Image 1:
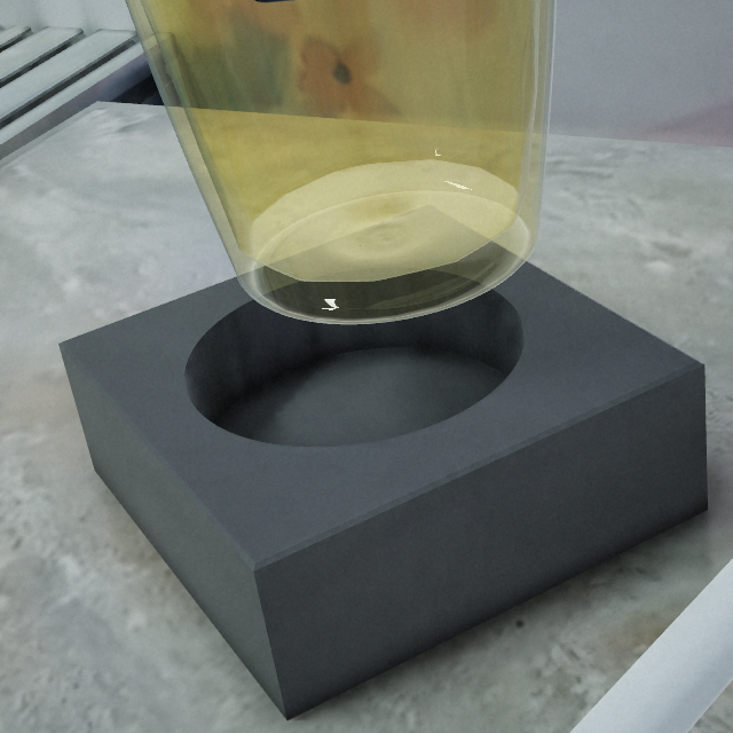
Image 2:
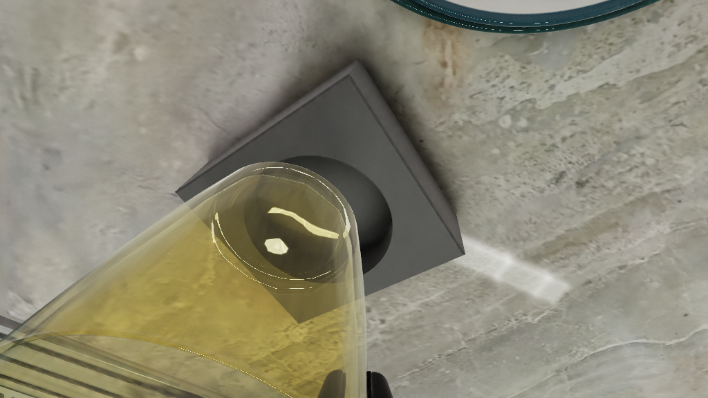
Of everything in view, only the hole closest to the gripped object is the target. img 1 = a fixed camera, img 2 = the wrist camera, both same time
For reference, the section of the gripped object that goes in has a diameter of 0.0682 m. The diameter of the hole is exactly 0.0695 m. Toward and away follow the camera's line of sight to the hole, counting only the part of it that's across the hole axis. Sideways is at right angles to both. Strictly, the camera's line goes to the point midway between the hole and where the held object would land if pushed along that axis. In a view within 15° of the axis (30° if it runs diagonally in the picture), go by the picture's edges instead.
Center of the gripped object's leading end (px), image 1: [387, 251]
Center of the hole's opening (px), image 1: [353, 348]
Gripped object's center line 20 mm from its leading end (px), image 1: [373, 161]
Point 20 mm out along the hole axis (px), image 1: [338, 261]
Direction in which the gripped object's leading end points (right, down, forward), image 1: [0.15, 0.84, 0.51]
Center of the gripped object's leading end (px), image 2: [284, 227]
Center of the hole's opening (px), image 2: [317, 225]
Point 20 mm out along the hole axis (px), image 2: [307, 251]
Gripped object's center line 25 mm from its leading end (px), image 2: [266, 266]
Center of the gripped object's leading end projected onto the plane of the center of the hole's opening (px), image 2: [294, 208]
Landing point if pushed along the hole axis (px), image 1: [398, 320]
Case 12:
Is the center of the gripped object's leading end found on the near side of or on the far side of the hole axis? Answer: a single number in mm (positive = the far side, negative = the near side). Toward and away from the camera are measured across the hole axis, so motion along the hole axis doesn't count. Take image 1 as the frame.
8.6
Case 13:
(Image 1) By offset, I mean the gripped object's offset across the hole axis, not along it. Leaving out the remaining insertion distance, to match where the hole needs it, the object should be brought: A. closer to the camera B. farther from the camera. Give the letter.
A
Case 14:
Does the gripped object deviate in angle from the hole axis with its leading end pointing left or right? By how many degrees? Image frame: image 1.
1° right
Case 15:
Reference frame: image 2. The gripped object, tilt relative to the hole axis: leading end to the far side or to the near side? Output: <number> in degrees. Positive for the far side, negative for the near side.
-1
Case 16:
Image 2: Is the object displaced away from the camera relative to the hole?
No
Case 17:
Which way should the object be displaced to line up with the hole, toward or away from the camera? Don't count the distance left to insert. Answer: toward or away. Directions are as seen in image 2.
away
